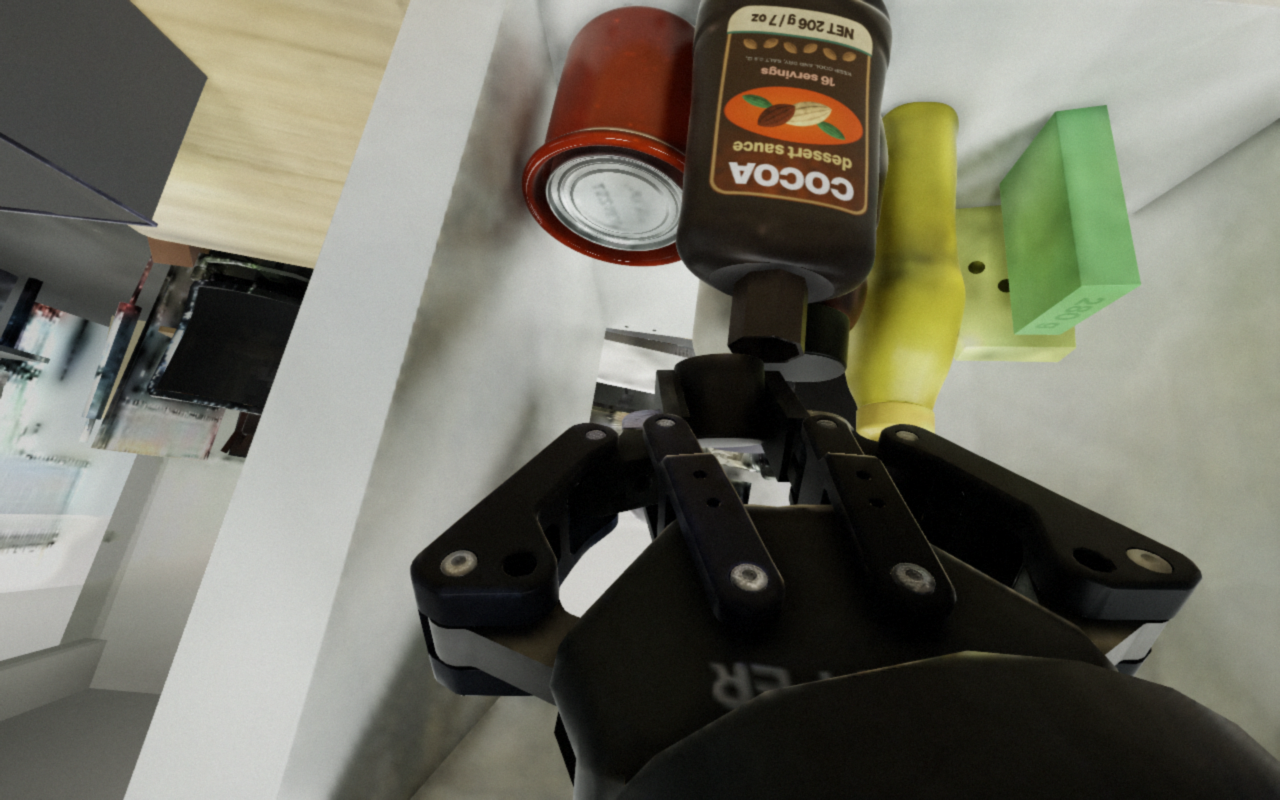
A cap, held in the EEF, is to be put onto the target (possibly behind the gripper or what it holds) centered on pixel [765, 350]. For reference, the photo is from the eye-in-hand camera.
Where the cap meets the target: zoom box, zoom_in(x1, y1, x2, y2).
zoom_in(610, 290, 850, 530)
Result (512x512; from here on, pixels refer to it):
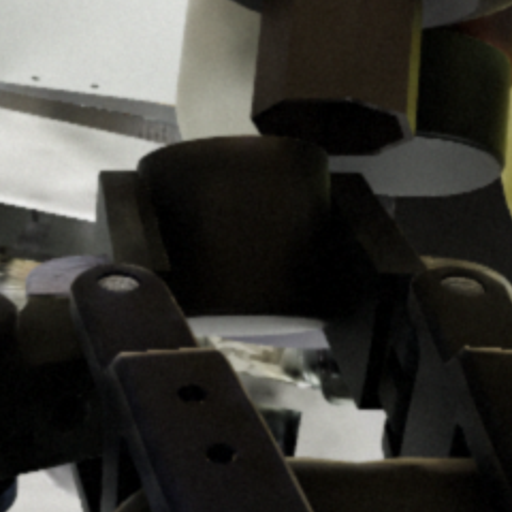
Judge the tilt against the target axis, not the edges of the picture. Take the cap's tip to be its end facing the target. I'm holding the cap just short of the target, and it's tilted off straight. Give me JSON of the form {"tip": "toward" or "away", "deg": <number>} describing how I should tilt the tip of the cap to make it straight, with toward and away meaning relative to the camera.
{"tip": "away", "deg": 4.6}
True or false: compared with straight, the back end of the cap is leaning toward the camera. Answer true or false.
false
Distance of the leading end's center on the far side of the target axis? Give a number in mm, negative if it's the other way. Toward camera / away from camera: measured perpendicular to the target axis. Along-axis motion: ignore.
+2.6
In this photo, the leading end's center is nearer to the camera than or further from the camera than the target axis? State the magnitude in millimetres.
Further, 2.6 mm
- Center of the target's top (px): (331, 129)
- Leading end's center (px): (231, 161)
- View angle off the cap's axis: 74.7°
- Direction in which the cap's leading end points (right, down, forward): [0.01, -0.98, 0.20]
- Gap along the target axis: 5.8 mm
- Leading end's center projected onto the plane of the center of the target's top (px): (234, 127)
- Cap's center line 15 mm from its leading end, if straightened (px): (220, 252)
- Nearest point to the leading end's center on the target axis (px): (328, 164)
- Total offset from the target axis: 15.1 mm
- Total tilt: 8.6°
